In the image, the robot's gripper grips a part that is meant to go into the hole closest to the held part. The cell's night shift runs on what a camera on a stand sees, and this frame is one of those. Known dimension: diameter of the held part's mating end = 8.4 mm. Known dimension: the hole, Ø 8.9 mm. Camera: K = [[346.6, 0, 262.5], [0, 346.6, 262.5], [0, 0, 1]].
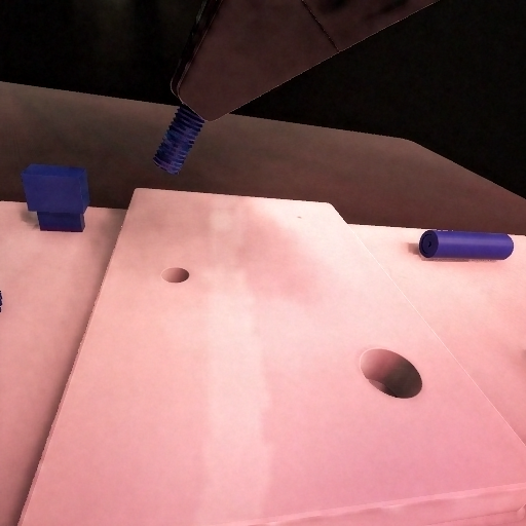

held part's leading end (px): (165, 167)
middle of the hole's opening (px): (175, 274)
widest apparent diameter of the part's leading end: 30 px
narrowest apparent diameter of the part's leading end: 7 px
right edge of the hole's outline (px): (189, 274)
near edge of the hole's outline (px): (175, 282)
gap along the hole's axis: 35.1 mm
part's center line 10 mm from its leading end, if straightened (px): (165, 132)
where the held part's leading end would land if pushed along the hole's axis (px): (164, 265)
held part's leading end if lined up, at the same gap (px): (177, 174)

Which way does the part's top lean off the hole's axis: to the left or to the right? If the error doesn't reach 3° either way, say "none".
right

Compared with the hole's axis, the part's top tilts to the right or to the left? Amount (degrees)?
23° right

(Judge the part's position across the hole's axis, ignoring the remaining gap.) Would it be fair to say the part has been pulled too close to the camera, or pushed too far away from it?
pushed

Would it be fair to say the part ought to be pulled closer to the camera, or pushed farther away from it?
pulled
